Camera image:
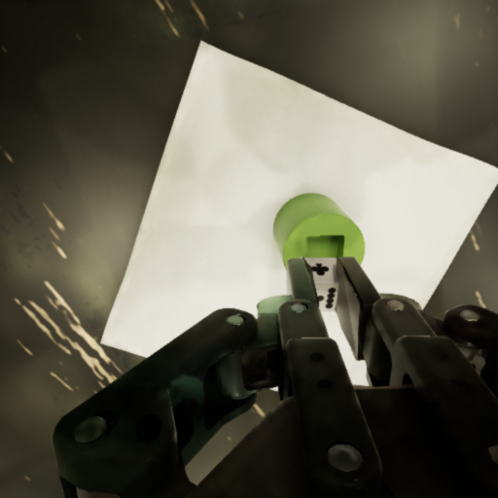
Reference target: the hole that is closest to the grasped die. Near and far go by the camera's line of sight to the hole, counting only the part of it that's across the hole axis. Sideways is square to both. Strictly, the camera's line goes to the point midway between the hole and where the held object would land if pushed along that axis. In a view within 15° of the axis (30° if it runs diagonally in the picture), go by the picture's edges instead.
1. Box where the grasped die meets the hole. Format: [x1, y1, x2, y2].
[230, 190, 380, 340]
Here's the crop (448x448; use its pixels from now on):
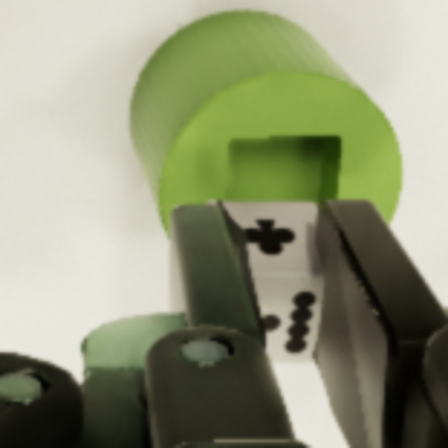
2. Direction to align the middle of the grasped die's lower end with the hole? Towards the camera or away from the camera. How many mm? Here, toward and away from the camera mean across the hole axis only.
4.4 mm away
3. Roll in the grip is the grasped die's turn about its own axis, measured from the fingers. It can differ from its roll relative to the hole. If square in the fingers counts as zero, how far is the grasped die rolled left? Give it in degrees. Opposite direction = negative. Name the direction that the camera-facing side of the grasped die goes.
-1
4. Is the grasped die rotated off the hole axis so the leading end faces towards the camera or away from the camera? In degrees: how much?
11° towards
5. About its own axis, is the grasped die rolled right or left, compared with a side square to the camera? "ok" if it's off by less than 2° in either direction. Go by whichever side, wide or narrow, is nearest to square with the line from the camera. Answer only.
right
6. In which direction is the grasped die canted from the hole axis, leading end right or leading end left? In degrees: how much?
11° right
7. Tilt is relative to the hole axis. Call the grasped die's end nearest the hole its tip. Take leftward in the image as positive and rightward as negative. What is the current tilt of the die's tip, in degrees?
-11°
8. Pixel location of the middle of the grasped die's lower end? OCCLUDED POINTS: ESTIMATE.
(253, 242)
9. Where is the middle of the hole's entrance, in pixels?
(282, 190)
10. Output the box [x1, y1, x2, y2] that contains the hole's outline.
[224, 134, 342, 245]
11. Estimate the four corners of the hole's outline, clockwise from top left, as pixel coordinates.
(229, 138), (342, 134), (333, 240), (224, 245)
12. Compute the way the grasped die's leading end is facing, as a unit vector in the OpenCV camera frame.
[-0.02, -0.62, 0.79]
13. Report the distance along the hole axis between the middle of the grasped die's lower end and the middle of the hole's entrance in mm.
17.5 mm
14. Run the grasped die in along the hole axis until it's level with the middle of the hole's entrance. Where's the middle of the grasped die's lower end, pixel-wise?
(226, 191)
